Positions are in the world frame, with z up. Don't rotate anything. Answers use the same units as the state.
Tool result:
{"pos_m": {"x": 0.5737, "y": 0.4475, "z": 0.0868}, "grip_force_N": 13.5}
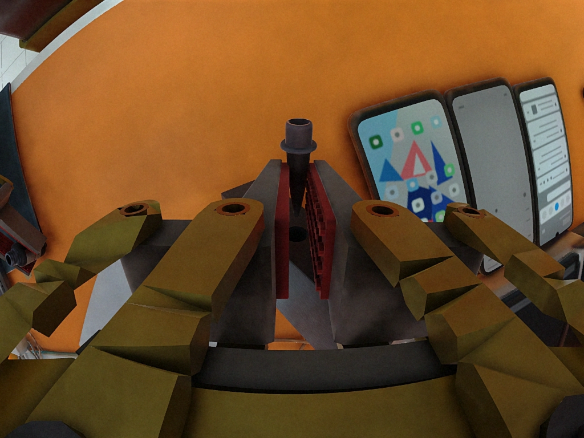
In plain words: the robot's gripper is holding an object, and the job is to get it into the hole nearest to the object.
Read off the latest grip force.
13.5 N
